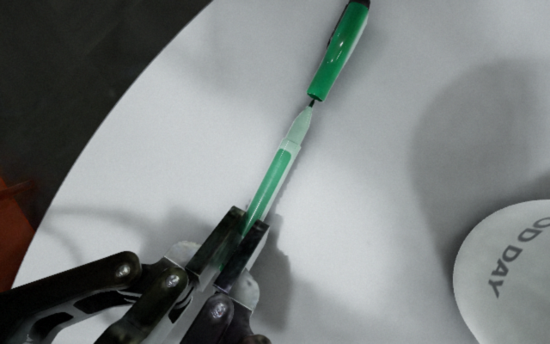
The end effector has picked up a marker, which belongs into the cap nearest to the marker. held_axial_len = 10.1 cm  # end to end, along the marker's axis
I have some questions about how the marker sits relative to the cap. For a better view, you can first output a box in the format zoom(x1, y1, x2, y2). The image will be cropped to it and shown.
zoom(250, 60, 350, 160)
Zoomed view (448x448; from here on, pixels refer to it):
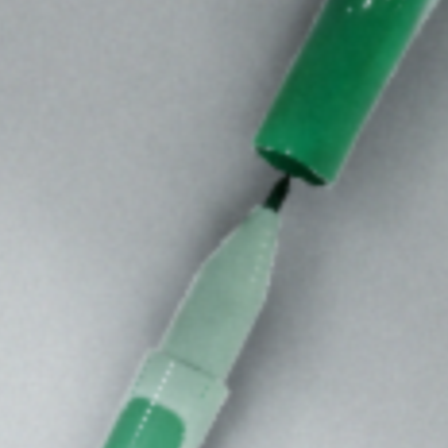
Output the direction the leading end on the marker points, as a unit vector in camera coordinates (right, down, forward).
[0.45, -0.89, -0.06]
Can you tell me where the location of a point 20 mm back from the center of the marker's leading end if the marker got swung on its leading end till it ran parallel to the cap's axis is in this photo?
(208, 331)
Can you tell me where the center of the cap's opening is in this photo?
(290, 166)
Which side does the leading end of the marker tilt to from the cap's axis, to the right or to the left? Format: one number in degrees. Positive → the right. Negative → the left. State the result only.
0
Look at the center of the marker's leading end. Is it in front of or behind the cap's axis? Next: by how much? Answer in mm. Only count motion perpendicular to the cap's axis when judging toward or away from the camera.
Hard to tell from this view: somewhere between 6.0 mm in front and 4.0 mm behind. A closer look or another angle would help.
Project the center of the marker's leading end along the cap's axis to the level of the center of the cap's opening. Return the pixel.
(291, 168)
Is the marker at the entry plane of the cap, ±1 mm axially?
yes
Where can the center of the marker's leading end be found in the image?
(290, 171)
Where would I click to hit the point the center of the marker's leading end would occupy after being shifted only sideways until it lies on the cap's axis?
(289, 169)
